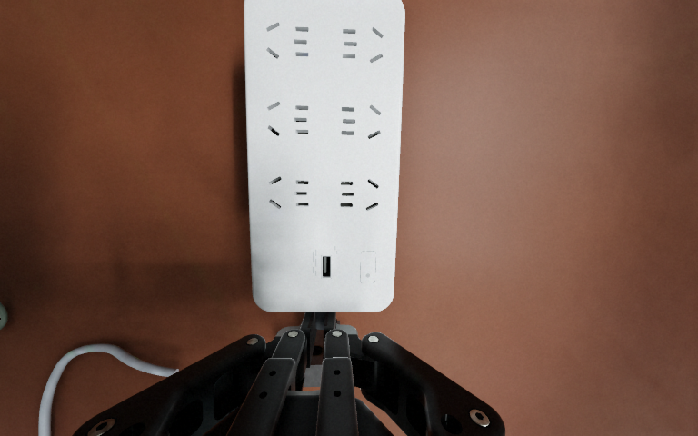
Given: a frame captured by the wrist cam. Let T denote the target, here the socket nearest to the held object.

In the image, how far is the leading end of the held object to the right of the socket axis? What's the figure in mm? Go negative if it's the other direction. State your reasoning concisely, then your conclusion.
Leading end at (321, 326), socket at (314, 350)
Gap along the axis ≈ 21.3 mm
Pushed straight in, it lands at (321, 354)
Its miss has a component of 6.2 px right
Scale that way ≈ 1.42 px/mm
Offset = 6.2 / 1.42 = 4.4 mm
=> 4.4
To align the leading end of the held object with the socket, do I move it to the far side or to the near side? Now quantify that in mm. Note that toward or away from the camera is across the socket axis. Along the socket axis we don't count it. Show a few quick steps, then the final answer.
Leading end at (321, 326), socket at (314, 350)
Gap along the axis ≈ 21.3 mm
Pushed straight in, it lands at (321, 354)
Its miss has a component of 4.7 px to the near side
Scale that way ≈ 1.03 px/mm
Offset = 4.7 / 1.03 = 4.6 mm
=> 4.6 mm to the far side
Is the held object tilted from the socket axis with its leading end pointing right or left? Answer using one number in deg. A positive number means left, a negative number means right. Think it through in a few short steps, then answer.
Leading end at (321, 326)
50 mm back along its center line: (321, 256)
If it were straight, that would be at (323, 256)
The difference has a component of 1.3 px left
At about 1.5 px/mm, that's 1.3 / 1.5 = 0.9 mm
Its tail end leans asin(0.9 / 50) = 1° that way, so its leading end points right
=> -1
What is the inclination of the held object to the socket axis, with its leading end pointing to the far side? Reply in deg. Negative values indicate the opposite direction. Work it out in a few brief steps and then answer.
If it were straight, the held object would be seen about 57° from end-on
It's seen about 56° from end-on
Its tail end leans 57 - 56 = 1° to the near side, so its leading end points to the far side
=> 1
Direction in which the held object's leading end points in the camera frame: [-0.02, 0.99, 0.11]
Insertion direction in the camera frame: [-0.03, 0.99, 0.10]
